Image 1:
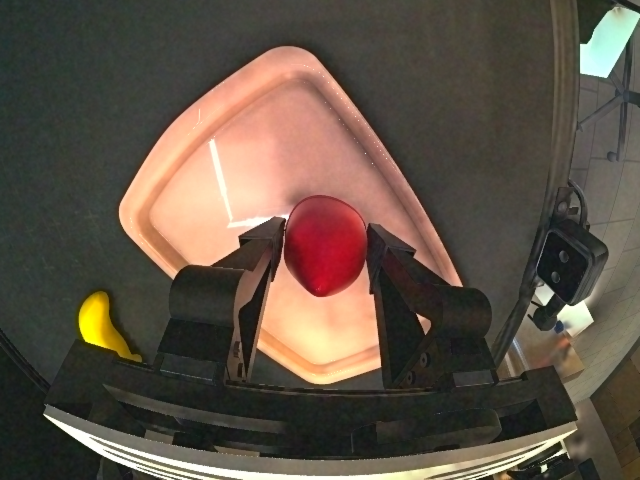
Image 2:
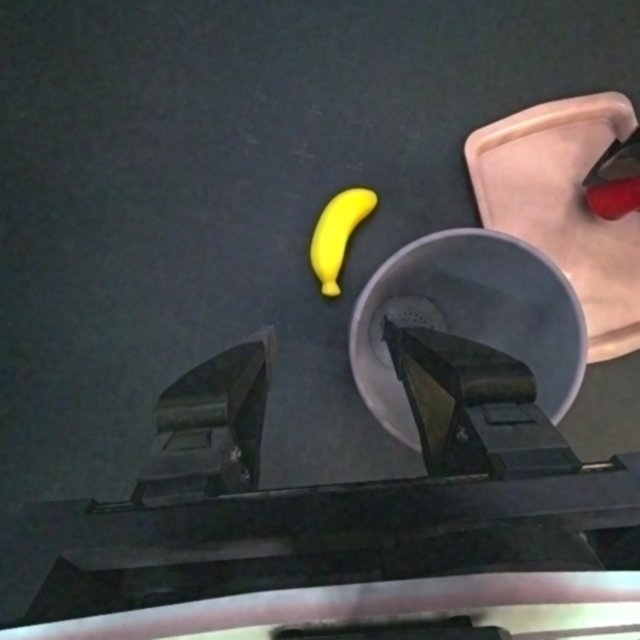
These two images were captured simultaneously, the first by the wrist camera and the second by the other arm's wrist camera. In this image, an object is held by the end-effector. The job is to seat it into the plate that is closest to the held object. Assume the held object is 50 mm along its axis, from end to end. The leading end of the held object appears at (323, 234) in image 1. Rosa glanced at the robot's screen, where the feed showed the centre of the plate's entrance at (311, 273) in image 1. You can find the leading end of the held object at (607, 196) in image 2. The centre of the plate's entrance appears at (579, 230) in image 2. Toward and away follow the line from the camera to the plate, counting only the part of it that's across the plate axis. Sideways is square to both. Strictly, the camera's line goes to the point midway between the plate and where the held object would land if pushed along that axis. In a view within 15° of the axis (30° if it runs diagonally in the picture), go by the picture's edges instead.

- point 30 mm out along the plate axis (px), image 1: (309, 310)
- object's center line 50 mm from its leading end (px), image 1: (327, 289)
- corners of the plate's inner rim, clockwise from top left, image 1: (120, 218), (300, 43), (471, 312), (317, 383)
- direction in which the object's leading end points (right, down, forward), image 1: [-0.01, -0.42, 0.91]
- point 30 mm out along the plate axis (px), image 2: (615, 217)
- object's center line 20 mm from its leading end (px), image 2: (634, 182)
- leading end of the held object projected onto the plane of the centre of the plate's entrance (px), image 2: (600, 199)
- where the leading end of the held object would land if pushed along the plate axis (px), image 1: (323, 228)
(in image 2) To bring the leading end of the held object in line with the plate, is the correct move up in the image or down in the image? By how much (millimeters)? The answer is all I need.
down, 18.0 mm
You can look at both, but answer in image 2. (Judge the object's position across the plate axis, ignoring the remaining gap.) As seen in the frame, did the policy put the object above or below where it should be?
Above
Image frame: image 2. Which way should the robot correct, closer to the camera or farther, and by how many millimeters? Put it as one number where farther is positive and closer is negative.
-25.8 mm
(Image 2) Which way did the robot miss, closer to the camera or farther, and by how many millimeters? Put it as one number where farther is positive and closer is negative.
+25.8 mm
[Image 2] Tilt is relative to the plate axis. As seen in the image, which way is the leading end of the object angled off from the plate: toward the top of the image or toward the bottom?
bottom
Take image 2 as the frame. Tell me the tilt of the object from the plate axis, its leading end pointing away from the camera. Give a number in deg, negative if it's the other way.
-5
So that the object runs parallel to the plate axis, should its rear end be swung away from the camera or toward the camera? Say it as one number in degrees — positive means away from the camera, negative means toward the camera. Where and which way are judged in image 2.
-5
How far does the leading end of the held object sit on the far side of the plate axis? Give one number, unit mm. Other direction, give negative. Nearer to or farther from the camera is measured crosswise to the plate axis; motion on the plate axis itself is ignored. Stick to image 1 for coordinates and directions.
-30.7
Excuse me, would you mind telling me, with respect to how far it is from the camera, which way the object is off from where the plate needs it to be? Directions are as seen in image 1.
Too near the camera
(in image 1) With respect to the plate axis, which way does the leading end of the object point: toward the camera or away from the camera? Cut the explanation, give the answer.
away
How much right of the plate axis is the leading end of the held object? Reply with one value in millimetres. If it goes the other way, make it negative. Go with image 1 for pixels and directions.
6.6
